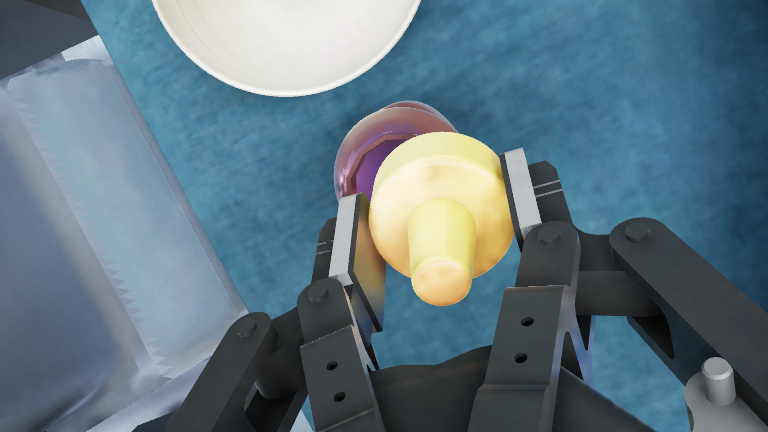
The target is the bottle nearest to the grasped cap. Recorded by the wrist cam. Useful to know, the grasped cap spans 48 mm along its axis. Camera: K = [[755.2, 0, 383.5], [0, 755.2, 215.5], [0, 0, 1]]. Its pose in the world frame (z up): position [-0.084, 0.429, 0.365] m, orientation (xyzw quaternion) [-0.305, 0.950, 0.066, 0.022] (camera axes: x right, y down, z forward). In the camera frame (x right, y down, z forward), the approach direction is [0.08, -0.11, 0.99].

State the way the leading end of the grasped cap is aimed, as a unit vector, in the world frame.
[0.23, -0.31, -0.92]
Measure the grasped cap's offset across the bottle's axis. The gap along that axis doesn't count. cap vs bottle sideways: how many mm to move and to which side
12.8 mm, left
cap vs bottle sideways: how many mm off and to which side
12.8 mm, right
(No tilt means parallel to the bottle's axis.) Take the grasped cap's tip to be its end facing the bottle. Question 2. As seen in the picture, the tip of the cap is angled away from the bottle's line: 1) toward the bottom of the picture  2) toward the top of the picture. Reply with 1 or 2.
2
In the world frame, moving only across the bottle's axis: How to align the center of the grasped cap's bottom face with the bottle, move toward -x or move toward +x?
+x
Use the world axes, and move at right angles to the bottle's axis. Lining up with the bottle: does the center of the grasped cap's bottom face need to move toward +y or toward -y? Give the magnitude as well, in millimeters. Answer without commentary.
+y, 7.2 mm
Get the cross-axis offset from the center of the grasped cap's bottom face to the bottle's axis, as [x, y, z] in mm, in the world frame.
[10.6, 7.2, 0.0]
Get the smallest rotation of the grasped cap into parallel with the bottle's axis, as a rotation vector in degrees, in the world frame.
[18, 13, 0]
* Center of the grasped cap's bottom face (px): (442, 193)
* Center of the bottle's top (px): (401, 190)
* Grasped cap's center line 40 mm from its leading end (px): (441, 266)
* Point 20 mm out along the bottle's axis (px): (397, 195)
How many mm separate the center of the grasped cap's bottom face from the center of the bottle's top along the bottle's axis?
Can't tell exactly when looking along the axis: roughly 0 to 25 mm. A look from the side would settle it.
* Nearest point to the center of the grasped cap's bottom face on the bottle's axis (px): (399, 192)
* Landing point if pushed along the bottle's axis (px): (442, 190)
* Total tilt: 23°
